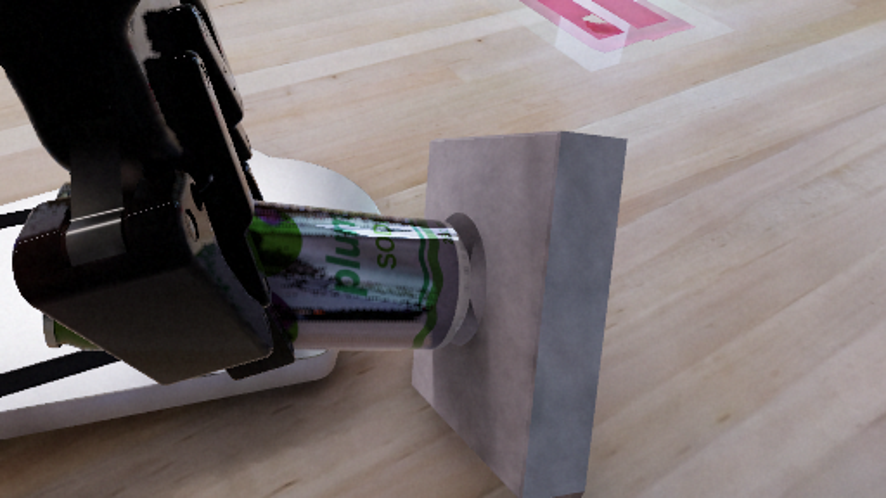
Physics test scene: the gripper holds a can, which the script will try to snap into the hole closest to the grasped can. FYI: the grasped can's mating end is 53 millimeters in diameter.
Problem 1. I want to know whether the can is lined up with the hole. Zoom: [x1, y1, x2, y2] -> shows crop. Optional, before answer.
[200, 100, 520, 420]
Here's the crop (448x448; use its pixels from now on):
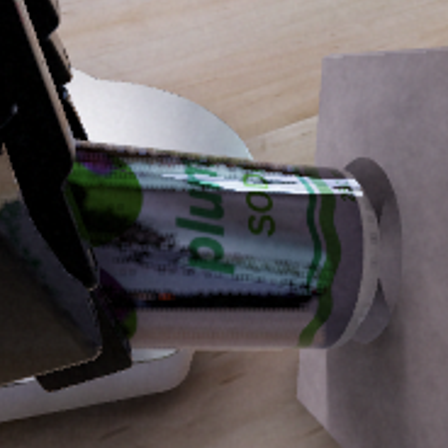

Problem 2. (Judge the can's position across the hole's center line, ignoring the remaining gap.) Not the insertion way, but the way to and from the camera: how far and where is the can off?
2.6 mm too far from the camera

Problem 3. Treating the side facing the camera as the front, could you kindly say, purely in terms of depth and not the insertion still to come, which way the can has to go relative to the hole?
Toward the front

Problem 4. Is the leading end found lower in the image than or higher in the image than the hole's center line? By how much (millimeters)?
Lower, 2.7 mm

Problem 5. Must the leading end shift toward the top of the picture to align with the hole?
Yes

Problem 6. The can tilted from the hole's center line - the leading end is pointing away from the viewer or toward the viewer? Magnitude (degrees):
Away, 3°

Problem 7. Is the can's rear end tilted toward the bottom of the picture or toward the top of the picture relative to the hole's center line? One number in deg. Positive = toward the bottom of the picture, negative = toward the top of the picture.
-3

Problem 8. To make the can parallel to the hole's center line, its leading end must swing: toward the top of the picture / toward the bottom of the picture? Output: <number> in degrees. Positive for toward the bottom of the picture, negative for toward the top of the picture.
-3

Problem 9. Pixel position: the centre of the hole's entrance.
(358, 249)

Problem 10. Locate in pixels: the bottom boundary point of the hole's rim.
(359, 342)

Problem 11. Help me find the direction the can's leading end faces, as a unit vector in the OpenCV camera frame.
[0.89, 0.07, 0.44]

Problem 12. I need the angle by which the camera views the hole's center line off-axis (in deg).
65°

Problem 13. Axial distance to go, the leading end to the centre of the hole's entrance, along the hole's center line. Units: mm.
3.3 mm

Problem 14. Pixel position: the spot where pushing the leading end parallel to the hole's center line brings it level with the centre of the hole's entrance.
(355, 258)
